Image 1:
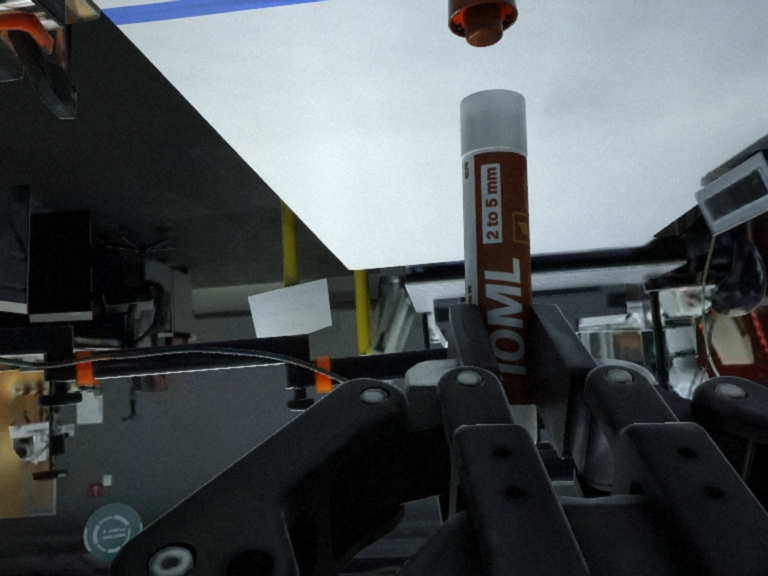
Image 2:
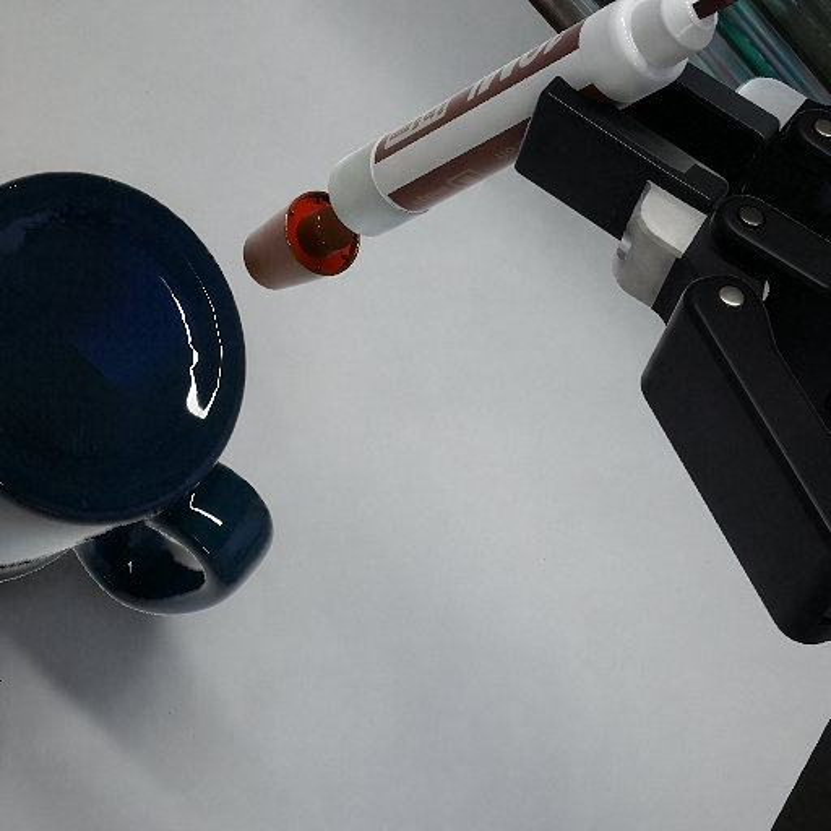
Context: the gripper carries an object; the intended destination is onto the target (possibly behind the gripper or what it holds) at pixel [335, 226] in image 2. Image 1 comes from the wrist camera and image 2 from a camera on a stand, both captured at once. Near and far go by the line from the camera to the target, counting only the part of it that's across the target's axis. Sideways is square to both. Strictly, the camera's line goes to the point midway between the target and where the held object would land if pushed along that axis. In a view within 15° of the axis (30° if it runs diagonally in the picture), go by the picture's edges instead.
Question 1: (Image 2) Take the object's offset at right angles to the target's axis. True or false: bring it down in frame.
True
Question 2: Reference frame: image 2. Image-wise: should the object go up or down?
Down
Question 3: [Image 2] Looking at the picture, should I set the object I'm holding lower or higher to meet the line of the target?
lower
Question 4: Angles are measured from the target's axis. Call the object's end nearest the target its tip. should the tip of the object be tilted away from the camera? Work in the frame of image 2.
yes
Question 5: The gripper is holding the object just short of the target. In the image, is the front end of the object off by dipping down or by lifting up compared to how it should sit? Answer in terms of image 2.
down
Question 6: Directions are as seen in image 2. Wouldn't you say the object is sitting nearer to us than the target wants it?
Yes
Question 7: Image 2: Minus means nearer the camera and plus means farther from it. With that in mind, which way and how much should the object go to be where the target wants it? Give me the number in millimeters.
+1.9 mm
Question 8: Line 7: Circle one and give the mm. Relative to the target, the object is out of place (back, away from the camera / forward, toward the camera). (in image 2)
Forward, toward the camera, 1.9 mm
